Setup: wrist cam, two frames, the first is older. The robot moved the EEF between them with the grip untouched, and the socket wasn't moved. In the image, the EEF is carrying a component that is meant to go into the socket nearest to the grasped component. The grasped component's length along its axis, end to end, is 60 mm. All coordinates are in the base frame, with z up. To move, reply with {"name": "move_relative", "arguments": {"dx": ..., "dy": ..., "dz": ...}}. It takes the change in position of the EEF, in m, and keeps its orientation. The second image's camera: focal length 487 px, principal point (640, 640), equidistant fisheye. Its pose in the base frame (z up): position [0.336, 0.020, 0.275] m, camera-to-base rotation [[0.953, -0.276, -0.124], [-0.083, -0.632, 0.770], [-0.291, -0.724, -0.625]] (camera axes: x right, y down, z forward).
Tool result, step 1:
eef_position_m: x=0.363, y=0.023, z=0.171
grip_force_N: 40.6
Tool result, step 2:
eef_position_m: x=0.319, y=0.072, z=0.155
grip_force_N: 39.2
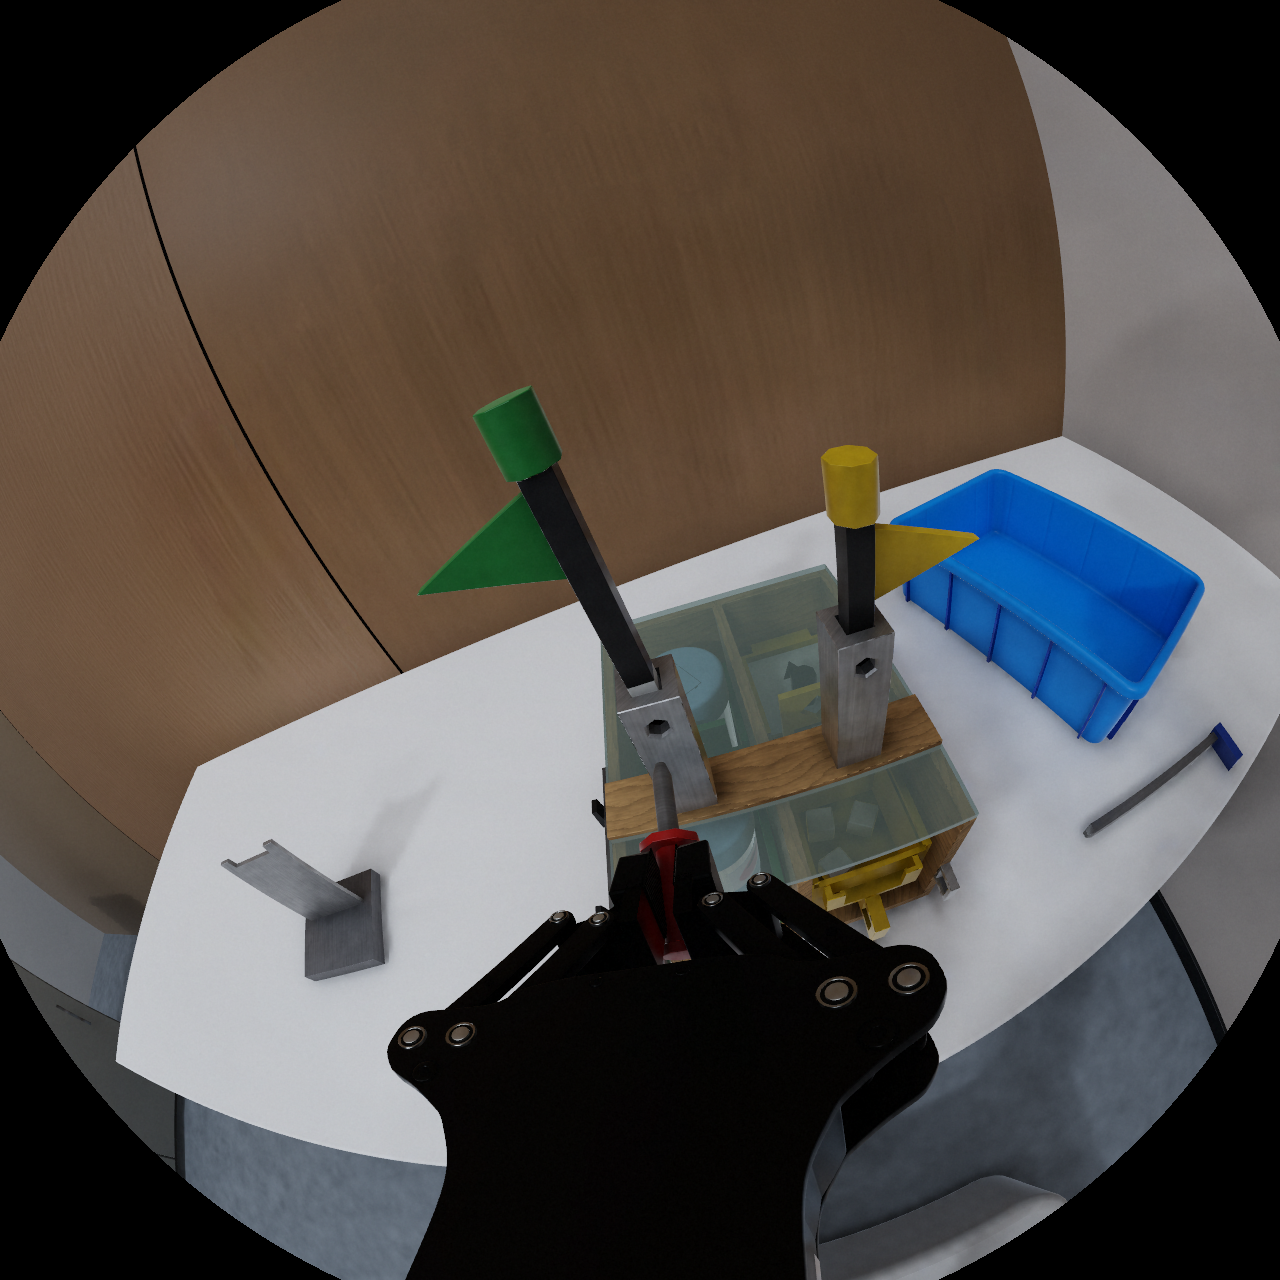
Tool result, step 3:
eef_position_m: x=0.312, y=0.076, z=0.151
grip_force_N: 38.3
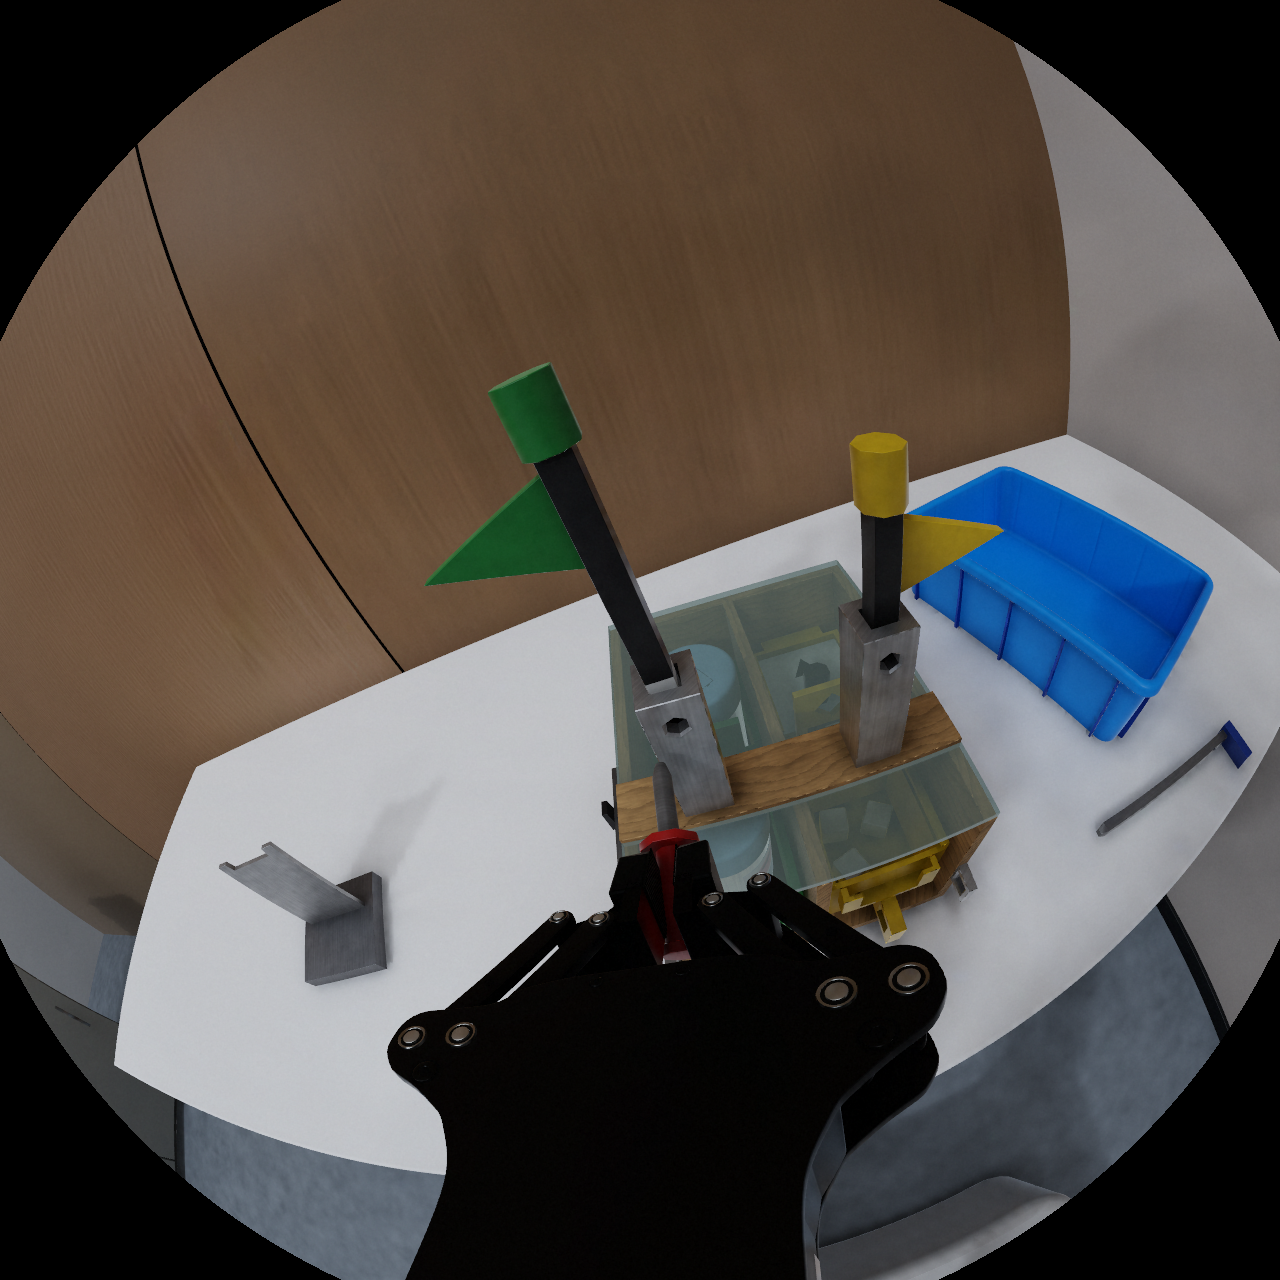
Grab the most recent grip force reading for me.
38.3 N

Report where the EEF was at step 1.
x=0.363, y=0.023, z=0.171

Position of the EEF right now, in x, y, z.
x=0.312, y=0.076, z=0.151

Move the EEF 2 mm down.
{"name": "move_relative", "arguments": {"dx": 0.000, "dy": 0.000, "dz": -0.002}}
